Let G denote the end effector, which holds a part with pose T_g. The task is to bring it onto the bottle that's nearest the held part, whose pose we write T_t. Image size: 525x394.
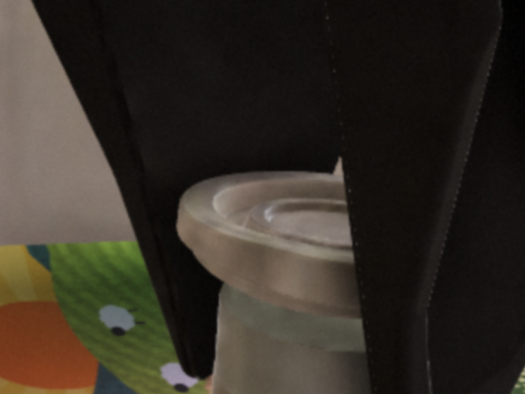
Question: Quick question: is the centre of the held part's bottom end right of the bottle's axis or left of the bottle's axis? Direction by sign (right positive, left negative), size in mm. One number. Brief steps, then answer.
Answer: Lower end at (329, 268), bottle at (343, 300)
Gap along the axis ≈ 4.1 mm
Pushed straight on, it lands at (326, 302)
Its miss has a component of 16.7 px left
Scale that way ≈ 8.86 px/mm
Offset = 16.7 / 8.86 = 1.9 mm
Answer: -1.9
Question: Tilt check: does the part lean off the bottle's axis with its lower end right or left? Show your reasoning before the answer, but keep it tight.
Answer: Lower end at (329, 268)
10 mm back along its center line: (340, 185)
If it were straight, that would be at (336, 185)
The difference has a component of 4.5 px right
At about 9.03 px/mm, that's 4.5 / 9.03 = 0.5 mm
Its top leans asin(0.5 / 10) = 3° that way, so its lower end points left
Answer: Left
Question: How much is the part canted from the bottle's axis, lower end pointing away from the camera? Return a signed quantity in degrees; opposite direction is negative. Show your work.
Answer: Lower end at (329, 268)
10 mm back along its center line: (340, 185)
If it were straight, that would be at (336, 185)
The difference has a component of 0.4 px farther from the camera
At about 3.12 px/mm, that's 0.4 / 3.12 = 0.1 mm
Its top leans asin(0.1 / 10) = 1° that way, so its lower end points closer to the camera
Answer: -1
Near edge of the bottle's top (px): (339, 351)
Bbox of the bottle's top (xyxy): [219, 253, 466, 352]
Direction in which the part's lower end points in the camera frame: [-0.14, 0.93, 0.33]
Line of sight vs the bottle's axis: 67°
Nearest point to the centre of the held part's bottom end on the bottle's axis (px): (346, 266)
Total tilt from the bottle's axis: 3°
